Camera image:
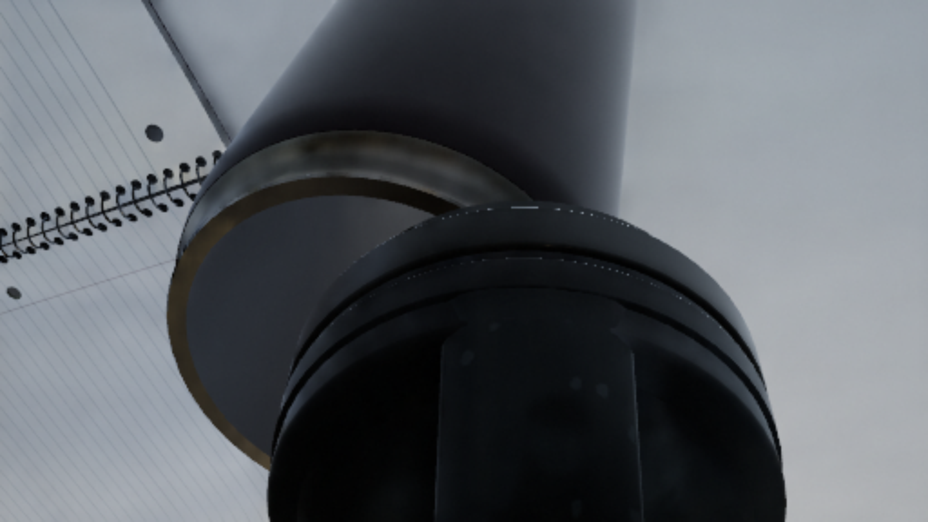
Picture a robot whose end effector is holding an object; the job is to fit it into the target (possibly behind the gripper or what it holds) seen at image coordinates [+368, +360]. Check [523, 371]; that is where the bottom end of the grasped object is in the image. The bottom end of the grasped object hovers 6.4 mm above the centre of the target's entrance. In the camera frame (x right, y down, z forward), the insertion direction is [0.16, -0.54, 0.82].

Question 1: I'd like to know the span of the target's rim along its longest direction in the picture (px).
382 px
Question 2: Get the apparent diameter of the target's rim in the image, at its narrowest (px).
290 px
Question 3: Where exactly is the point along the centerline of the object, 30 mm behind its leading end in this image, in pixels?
[523, 502]
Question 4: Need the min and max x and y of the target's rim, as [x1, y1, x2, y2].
[186, 193, 559, 499]
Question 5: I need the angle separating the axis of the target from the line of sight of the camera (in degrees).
41 deg
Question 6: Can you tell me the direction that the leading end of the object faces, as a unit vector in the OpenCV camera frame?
[0.05, -0.57, 0.82]
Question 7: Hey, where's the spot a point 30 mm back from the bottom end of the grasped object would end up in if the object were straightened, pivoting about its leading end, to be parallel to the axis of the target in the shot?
[499, 496]
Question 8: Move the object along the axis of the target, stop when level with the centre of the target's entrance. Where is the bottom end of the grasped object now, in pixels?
[527, 349]
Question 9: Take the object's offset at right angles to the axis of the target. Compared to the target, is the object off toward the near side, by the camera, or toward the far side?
Toward the near side, 12.8 mm.
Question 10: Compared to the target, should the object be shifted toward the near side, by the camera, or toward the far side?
Toward the far side, 12.8 mm.
